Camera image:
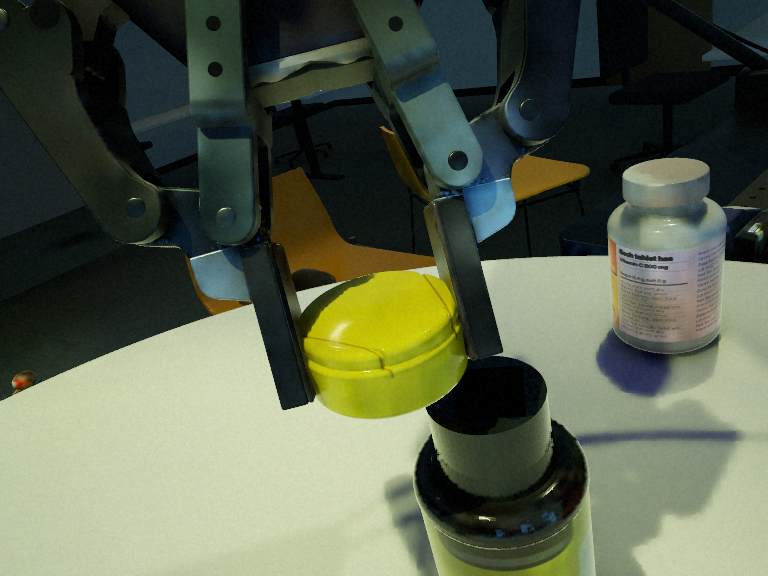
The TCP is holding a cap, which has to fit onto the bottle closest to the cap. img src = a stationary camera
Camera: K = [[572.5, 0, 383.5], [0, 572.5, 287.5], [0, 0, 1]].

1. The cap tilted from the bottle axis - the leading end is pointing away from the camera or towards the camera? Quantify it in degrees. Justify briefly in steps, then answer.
Leading end at (388, 365)
10 mm back along its center line: (380, 332)
If it were straight, that would be at (379, 332)
The difference has a component of 0.1 px towards the camera
At about 2.16 px/mm, that's 0.1 / 2.16 = 0.0 mm
Its rear end leans asin(0.0 / 10) = 0° that way
Answer: 0 degrees
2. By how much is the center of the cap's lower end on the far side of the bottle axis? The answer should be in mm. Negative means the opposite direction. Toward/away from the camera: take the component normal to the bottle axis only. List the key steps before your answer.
Leading end at (388, 365), bottle at (483, 391)
Gap along the axis ≈ 17.2 mm
Pushed straight on, it lands at (402, 417)
Its miss has a component of 8.7 px towards the camera
Scale that way ≈ 2.44 px/mm
Offset = 8.7 / 2.44 = 3.6 mm
Answer: -3.6
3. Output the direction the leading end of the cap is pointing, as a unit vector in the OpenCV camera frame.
[0.20, 0.87, 0.46]
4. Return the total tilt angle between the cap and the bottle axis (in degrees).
1 degree
